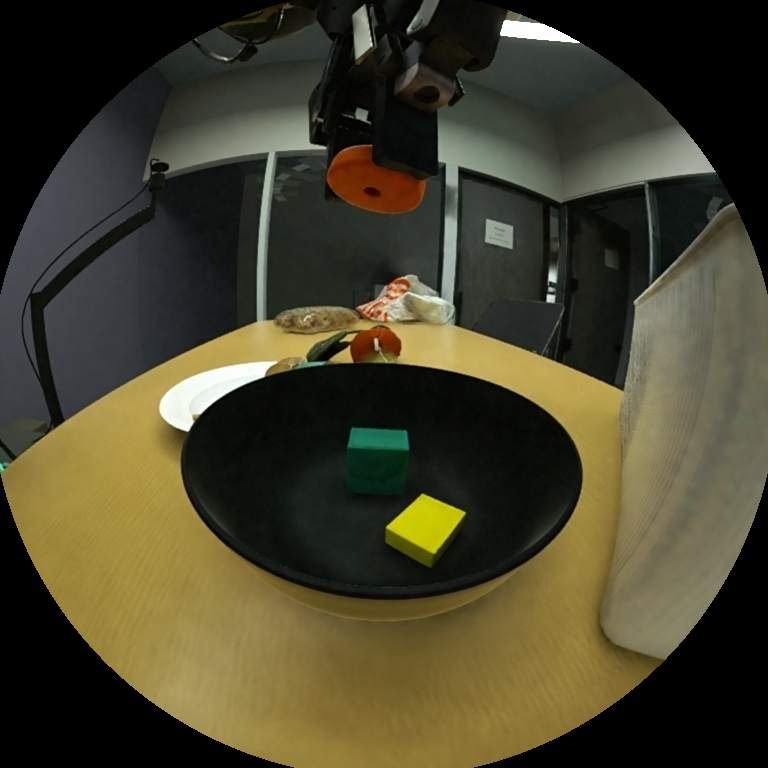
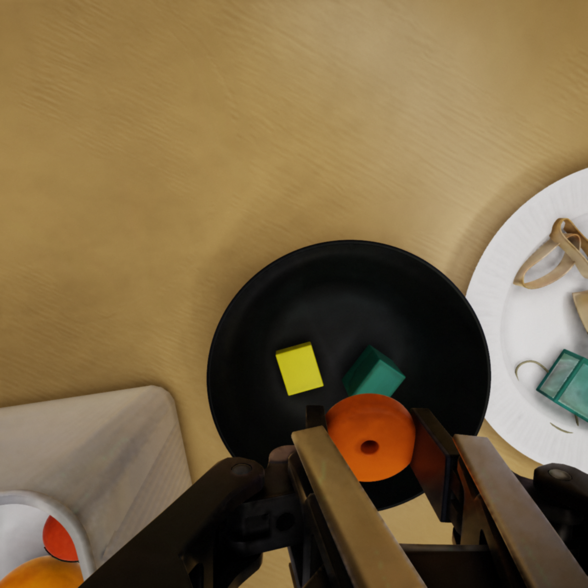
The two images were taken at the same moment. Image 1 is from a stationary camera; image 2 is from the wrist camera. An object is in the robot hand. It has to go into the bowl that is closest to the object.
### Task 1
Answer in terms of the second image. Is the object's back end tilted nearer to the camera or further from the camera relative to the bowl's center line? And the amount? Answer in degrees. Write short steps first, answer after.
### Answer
If it were straight, the object would be seen about 26° from end-on
It's seen about 42° from end-on
Its back end leans 42 - 26 = 16° further from the camera, so its leading end points nearer to the camera
Answer: Further, 16 degrees
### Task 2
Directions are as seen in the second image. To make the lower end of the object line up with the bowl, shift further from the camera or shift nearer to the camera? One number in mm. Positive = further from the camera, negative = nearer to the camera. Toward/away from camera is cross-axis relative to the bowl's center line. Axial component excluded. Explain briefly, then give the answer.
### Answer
The second image: leading end at (365, 429), bowl at (347, 383)
The first image: leading end at (372, 192), bowl at (384, 409)
Let g be the gap along the axis, d the offset away from the second image's camera, and s the offset to the right in the second image
s ≈ 1.2 mm
In the second image it looks 18.6 mm out along the axis: 0.34 g + 0.94 d - 0.01 s = 18.6
In the first image it looks 77.5 mm out along the axis: 0.91 g + 0.33 d + 0.24 s = 77.5
Solving: g = 89.4 mm, d = -12.5 mm
Answer: +12.5
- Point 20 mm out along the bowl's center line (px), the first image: (386, 365)
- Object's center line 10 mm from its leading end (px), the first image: (379, 172)
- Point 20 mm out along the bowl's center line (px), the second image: (351, 395)
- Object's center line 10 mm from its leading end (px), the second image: (369, 448)
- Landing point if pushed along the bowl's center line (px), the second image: (343, 363)
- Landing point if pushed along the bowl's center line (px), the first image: (364, 417)
